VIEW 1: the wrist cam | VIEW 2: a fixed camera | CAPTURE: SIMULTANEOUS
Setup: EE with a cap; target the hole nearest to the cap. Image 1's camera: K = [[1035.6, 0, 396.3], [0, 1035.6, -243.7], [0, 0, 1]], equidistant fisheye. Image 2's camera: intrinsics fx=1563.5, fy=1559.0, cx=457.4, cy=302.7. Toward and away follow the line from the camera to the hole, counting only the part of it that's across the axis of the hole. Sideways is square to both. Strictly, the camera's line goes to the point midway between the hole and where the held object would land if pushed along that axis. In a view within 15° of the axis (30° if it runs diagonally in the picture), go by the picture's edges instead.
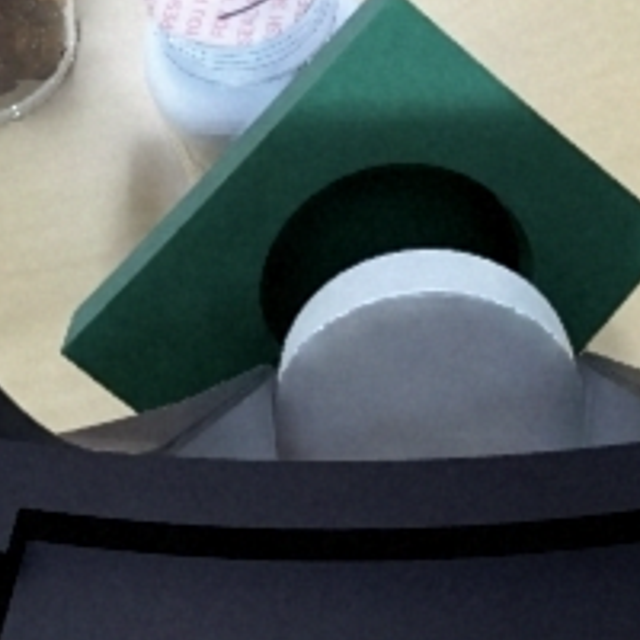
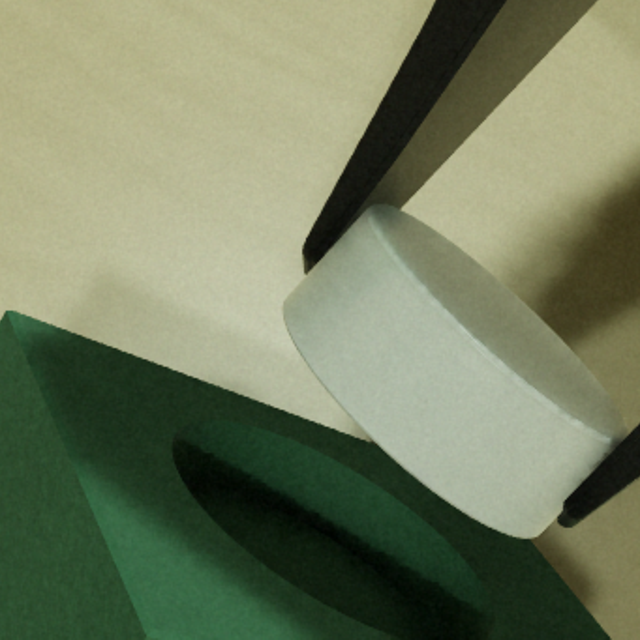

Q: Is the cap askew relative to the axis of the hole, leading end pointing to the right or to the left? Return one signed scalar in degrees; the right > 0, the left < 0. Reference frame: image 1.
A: 10
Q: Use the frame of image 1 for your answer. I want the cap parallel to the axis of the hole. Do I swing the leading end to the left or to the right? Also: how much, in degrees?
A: 10° left
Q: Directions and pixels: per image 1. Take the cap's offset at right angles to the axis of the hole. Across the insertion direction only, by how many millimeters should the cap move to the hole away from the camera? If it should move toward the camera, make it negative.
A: -8.7 mm
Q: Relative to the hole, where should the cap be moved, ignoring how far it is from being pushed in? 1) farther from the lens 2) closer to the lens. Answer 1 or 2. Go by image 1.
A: 2
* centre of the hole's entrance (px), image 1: x=401, y=294
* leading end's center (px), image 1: x=426, y=378
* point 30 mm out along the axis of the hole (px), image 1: x=439, y=364
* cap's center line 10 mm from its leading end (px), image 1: x=428, y=407
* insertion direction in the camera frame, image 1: [-0.17, 0.17, 0.97]
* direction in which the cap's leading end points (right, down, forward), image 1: [0.00, 0.14, 0.99]
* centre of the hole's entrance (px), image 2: x=337, y=527
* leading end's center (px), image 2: x=414, y=413
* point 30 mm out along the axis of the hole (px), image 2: x=464, y=328
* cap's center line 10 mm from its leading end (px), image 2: x=466, y=357
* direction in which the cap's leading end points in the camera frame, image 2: [-0.66, 0.73, 0.18]
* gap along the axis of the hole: 0.0152 m
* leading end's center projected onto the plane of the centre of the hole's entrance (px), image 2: x=353, y=509
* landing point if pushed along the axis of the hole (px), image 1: x=408, y=343
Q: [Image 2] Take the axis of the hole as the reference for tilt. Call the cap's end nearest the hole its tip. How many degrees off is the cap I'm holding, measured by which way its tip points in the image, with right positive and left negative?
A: -10°
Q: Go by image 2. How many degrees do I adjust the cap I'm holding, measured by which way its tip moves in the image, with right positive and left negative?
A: 10°
